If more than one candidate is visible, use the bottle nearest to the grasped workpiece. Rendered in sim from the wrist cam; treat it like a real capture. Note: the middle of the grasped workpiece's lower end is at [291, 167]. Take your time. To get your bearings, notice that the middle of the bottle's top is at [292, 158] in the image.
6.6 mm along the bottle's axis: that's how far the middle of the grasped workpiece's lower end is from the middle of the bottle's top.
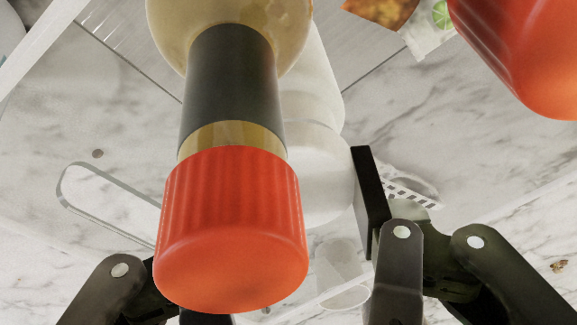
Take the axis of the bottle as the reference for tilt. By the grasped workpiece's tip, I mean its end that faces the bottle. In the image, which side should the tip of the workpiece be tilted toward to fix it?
Left
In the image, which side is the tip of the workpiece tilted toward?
Right
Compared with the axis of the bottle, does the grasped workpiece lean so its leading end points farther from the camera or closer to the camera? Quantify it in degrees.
1° closer
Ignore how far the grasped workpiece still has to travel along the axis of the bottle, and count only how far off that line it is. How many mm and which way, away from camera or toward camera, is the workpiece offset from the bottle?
1.8 mm toward the camera.
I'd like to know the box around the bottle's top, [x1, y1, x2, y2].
[241, 118, 343, 192]
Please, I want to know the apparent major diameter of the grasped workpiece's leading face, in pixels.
122
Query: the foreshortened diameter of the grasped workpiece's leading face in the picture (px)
85
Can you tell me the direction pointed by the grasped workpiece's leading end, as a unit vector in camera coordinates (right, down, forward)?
[-0.05, -0.71, 0.70]
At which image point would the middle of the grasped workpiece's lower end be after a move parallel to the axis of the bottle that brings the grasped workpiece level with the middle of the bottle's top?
[290, 155]
